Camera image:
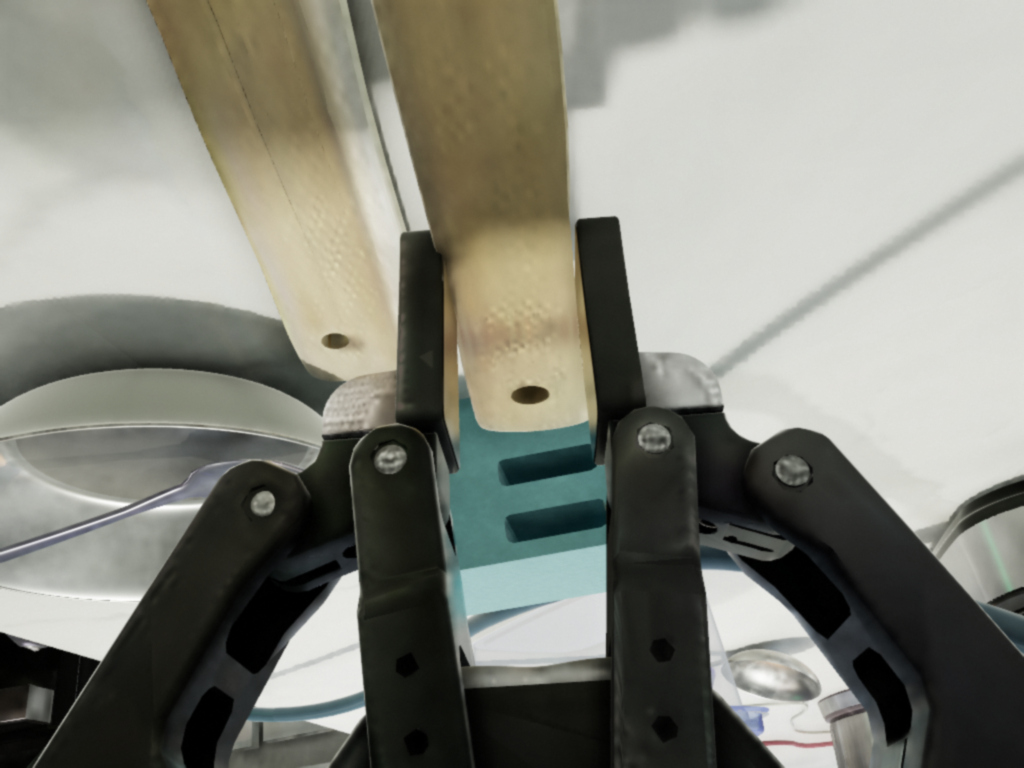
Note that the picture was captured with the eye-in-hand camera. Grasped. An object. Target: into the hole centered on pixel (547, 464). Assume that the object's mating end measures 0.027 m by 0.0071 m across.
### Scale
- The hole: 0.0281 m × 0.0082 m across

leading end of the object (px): (537, 420)
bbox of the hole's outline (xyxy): [498, 443, 596, 486]
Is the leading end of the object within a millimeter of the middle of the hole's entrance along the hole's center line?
no
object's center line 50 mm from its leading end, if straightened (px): (495, 305)
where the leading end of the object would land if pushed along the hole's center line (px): (562, 489)
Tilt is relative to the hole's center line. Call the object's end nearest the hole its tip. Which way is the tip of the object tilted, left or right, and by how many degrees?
Left, 5 degrees
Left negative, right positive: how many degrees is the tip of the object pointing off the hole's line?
-5°
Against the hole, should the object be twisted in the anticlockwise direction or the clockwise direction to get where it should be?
anticlockwise
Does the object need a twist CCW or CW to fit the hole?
It needs a 4° twist CCW.
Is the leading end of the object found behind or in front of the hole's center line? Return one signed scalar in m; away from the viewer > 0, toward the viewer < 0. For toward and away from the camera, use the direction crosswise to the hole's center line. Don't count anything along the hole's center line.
-0.0085
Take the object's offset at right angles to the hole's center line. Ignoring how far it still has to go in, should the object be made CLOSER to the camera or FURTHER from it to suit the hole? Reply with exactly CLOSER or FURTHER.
FURTHER
